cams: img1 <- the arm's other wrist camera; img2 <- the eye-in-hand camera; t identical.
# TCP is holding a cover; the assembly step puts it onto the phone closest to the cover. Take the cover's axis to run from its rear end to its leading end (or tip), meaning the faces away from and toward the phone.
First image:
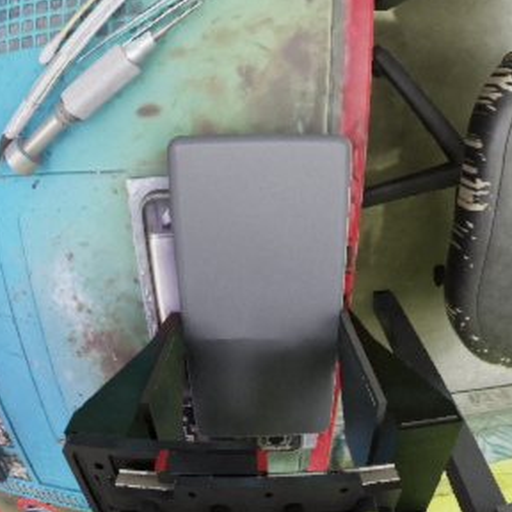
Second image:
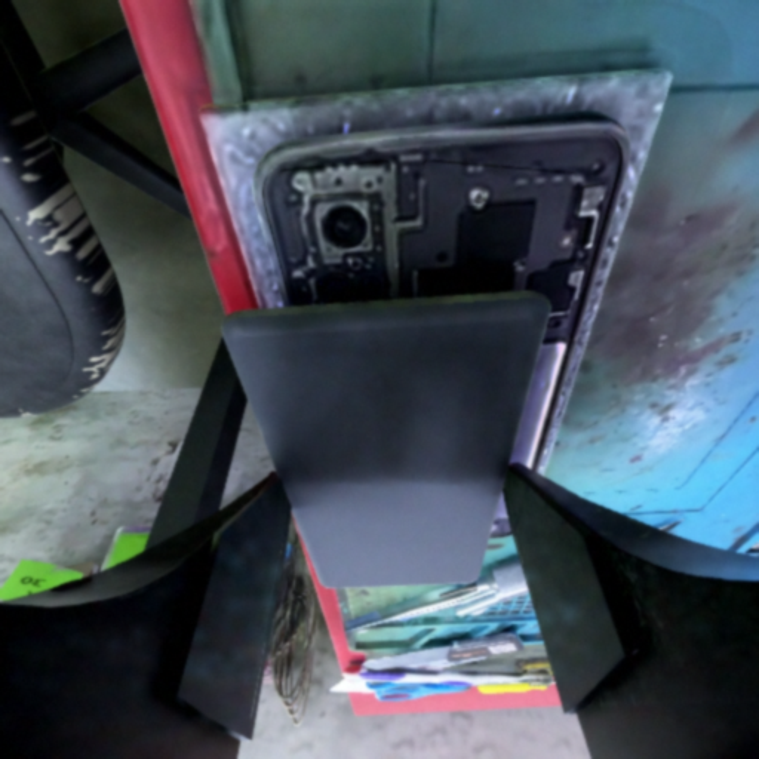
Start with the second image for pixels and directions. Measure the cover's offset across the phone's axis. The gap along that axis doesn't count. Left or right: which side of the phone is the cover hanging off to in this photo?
left
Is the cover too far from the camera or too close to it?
Too far from the camera, by 8.9 mm.
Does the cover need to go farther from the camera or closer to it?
Closer to the camera, by 8.9 mm.
